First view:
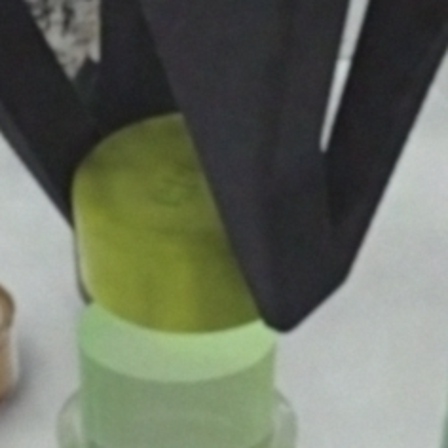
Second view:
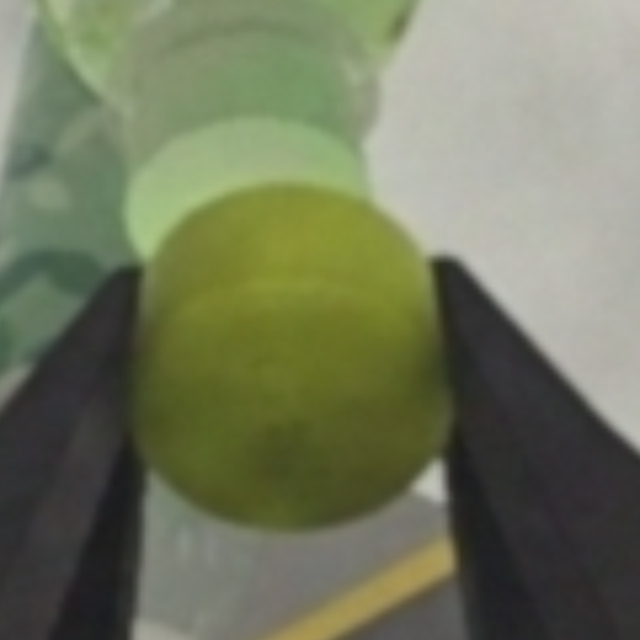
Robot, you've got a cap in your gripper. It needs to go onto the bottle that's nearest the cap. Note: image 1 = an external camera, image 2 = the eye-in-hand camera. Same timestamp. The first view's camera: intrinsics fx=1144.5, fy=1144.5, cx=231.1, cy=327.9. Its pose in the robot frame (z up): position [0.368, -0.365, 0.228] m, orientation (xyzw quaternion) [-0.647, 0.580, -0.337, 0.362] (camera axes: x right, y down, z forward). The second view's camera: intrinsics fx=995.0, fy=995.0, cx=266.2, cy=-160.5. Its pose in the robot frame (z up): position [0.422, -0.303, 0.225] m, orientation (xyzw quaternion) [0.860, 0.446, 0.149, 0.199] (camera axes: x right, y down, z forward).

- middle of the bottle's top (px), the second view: (250, 211)
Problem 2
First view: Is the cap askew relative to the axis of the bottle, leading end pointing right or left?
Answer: right
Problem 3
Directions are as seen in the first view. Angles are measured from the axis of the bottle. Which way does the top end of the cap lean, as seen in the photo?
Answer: Left
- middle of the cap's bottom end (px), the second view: (287, 305)
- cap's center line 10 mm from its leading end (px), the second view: (288, 387)
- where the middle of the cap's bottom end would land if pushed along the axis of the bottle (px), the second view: (282, 258)
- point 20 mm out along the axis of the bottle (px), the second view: (265, 398)
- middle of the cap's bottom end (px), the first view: (196, 258)
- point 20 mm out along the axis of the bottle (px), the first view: (175, 181)
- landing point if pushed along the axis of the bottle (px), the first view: (196, 295)
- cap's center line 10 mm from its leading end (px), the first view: (193, 195)
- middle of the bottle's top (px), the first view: (177, 325)
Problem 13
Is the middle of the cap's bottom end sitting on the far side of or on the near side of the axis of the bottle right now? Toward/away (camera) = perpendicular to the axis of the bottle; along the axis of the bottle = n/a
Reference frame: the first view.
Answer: far side
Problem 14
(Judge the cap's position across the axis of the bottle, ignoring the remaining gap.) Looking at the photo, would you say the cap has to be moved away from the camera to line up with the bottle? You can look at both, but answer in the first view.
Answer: No
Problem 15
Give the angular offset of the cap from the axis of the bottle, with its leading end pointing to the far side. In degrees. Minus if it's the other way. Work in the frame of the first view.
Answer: +10.4
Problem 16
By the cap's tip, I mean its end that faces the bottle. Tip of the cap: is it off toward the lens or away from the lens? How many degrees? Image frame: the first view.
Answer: Away from the lens, 10.4°
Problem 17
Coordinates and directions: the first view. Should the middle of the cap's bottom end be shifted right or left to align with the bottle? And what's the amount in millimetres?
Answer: 2.5 mm left
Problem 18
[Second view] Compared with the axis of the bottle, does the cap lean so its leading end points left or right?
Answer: right
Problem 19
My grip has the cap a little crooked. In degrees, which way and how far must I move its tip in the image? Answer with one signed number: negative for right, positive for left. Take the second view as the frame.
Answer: 4.4°
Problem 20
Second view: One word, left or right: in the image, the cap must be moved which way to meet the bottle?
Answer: left
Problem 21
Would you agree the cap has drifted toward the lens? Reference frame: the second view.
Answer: No
